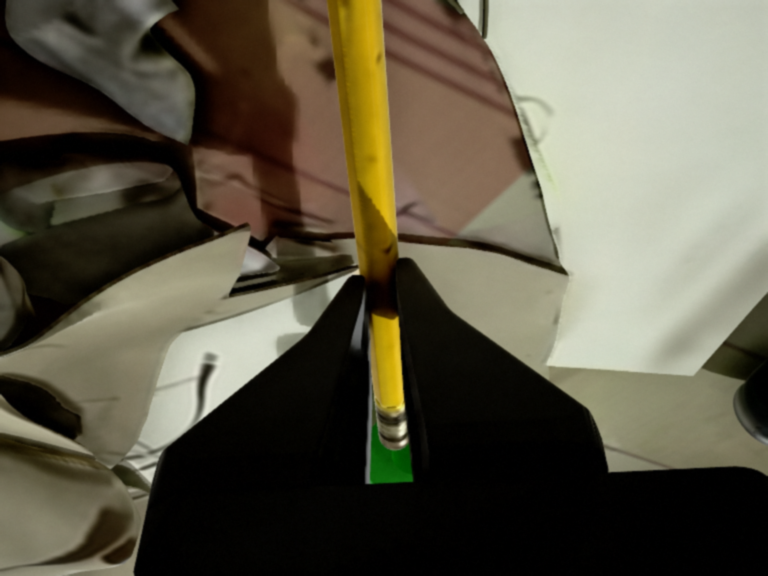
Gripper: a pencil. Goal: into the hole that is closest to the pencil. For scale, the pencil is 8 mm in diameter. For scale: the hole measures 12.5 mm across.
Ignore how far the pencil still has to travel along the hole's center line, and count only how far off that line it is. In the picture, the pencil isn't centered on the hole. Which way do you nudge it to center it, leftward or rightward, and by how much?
Rightward, 4.9 mm
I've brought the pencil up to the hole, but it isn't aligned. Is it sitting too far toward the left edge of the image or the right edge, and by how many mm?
The left edge, 4.9 mm
